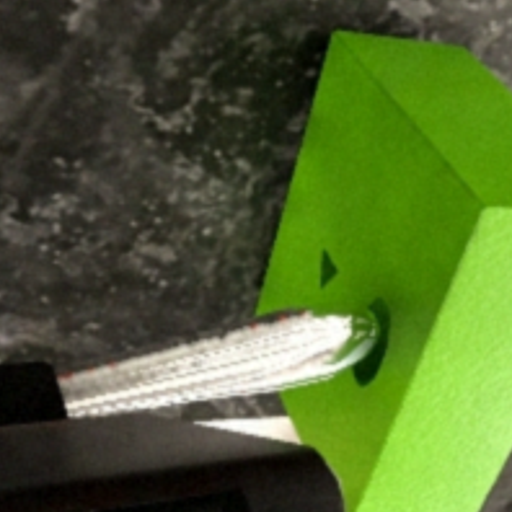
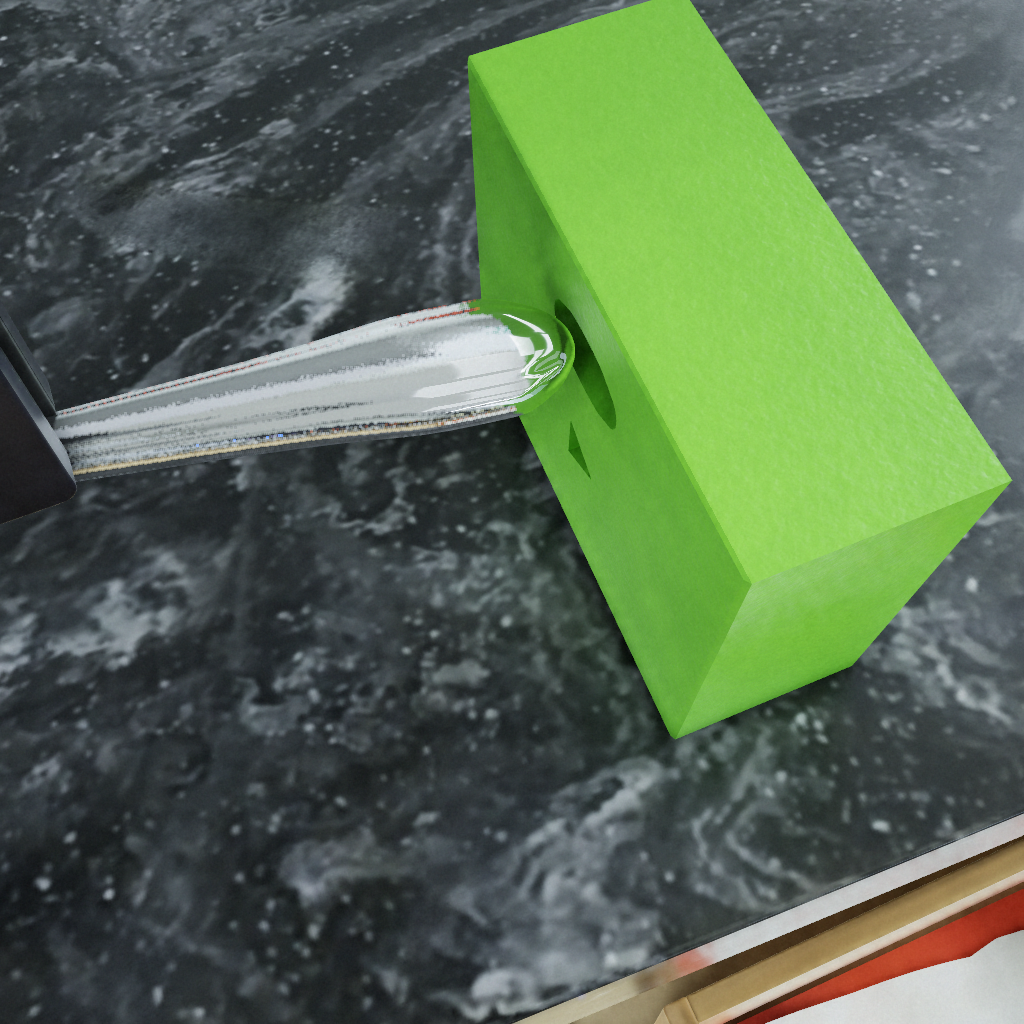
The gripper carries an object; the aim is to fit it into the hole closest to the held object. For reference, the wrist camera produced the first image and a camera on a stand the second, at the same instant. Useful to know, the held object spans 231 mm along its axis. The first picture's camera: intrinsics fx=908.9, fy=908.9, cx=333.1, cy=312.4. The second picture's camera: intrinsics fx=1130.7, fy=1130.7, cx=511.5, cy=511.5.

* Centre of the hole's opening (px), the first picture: [370, 343]
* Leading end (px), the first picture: [375, 331]
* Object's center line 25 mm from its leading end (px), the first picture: [284, 348]
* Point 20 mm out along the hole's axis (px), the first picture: [292, 346]
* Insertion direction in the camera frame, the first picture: [0.90, -0.02, 0.44]
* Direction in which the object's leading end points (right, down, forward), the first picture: [0.81, -0.13, 0.57]
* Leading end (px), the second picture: [571, 340]
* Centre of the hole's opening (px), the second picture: [584, 363]
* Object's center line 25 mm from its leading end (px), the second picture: [425, 374]
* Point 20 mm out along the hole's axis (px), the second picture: [468, 404]
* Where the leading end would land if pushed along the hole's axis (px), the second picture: [574, 339]
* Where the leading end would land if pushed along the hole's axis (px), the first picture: [376, 331]

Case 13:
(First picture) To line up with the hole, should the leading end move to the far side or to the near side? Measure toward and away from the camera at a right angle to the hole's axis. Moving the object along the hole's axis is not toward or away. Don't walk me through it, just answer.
Far side

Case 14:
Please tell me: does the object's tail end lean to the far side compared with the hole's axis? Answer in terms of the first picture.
No

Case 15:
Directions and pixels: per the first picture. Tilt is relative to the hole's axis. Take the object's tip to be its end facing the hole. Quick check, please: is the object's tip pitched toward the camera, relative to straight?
No

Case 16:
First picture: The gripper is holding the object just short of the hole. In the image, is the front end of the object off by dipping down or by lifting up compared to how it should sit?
up

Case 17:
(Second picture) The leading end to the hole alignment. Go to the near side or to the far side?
Near side
